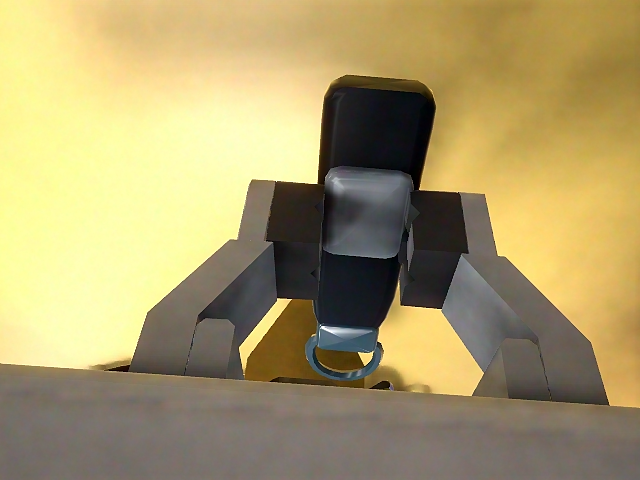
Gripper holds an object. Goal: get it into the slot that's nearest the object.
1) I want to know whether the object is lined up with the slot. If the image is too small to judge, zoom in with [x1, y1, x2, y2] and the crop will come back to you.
[190, 170, 460, 440]
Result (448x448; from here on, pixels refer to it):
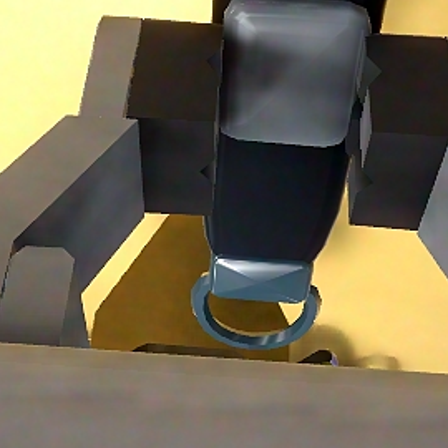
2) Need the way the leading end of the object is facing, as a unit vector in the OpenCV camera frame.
[-0.05, 0.74, 0.67]
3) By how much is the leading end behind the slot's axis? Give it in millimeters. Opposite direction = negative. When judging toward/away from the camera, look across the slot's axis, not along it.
1
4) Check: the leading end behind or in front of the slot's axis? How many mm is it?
Behind, 1 mm
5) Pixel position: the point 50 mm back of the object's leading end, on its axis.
(279, 132)
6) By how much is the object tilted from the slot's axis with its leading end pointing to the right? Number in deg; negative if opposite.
0
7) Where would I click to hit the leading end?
(249, 345)
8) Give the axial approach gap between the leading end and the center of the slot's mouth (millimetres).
6 mm
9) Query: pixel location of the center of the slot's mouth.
(188, 366)
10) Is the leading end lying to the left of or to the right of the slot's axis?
Right
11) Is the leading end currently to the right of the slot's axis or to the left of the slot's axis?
Right
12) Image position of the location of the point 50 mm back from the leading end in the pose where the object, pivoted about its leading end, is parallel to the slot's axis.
(276, 135)
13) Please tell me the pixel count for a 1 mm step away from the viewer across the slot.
5.1
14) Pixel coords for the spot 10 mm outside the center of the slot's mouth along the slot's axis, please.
(189, 334)
